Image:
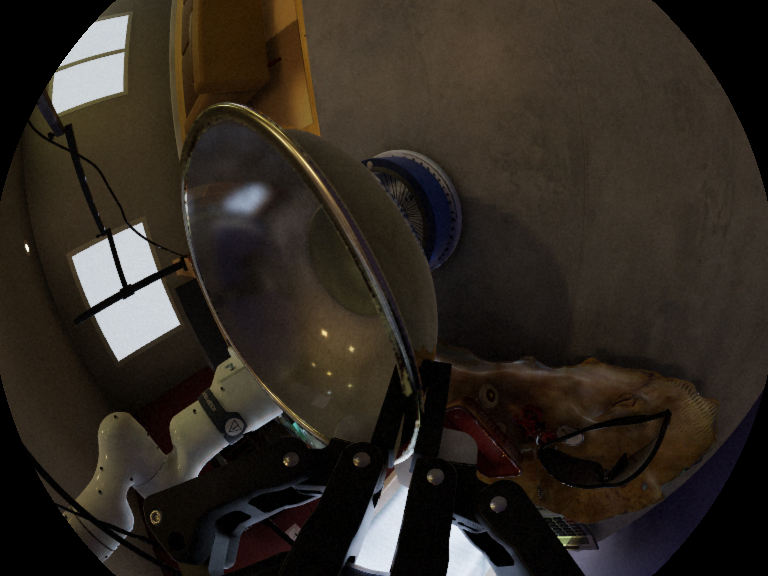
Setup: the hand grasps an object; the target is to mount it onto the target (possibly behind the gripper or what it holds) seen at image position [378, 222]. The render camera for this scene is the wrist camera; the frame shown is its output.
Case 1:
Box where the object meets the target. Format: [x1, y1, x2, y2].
[120, 60, 480, 420]
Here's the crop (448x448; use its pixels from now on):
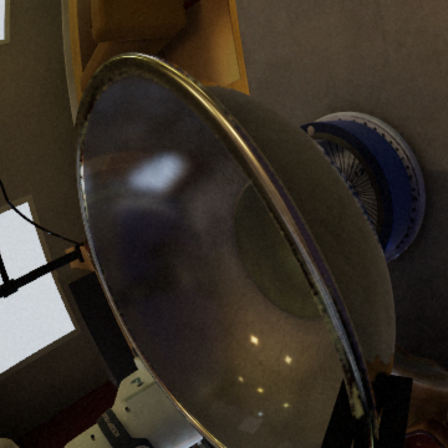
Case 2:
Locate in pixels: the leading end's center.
[284, 251]
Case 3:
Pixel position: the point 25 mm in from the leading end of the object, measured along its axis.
[249, 270]
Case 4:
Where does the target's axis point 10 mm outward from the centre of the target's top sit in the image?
[310, 207]
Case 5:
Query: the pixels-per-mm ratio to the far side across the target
1.3
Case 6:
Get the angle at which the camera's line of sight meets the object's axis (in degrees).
50.8
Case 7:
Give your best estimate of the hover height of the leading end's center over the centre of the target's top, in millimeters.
35.4
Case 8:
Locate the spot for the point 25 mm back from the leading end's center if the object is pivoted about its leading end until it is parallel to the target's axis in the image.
[249, 270]
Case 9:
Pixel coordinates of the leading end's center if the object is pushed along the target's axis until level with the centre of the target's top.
[326, 230]
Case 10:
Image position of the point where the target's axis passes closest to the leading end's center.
[278, 220]
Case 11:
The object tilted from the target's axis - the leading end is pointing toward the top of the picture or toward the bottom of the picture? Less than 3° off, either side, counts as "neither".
neither
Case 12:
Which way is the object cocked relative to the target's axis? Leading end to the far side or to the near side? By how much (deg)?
0.3° to the far side
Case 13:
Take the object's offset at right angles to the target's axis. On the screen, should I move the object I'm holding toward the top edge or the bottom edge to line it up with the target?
top
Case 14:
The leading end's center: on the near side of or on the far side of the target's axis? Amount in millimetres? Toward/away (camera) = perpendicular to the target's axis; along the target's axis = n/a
5.7 mm to the far side
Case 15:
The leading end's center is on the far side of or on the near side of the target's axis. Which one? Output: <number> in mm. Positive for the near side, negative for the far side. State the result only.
-5.7
